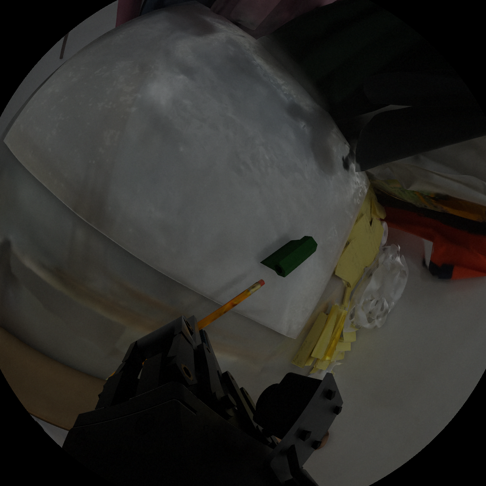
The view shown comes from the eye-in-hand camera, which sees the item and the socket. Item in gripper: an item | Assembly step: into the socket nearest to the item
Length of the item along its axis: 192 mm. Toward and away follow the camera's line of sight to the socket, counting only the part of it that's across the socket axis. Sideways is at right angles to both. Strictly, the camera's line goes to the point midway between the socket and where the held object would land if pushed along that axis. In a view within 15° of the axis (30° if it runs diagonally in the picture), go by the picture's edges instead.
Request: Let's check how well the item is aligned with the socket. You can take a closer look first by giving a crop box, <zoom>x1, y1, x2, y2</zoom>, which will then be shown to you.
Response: <zoom>200, 230, 300, 330</zoom>
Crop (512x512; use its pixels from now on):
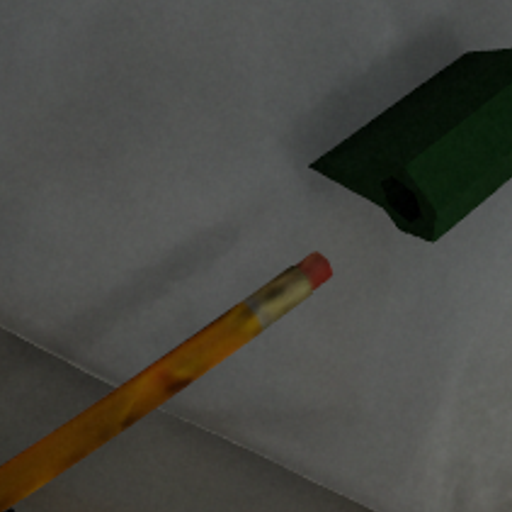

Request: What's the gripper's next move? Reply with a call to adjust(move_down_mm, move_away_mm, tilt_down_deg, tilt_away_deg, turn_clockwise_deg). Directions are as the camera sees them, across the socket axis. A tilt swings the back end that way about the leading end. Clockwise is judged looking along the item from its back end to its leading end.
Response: adjust(-0.5, -6.1, 0, 1, 0)
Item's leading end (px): [324, 262]
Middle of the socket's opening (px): [401, 199]
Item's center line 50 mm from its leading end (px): [116, 411]
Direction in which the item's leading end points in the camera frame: [0.79, -0.48, 0.39]
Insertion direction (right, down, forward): [0.79, -0.49, 0.37]
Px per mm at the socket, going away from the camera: 2.2
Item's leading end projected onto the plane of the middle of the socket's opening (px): [392, 210]
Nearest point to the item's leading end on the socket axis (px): [332, 253]
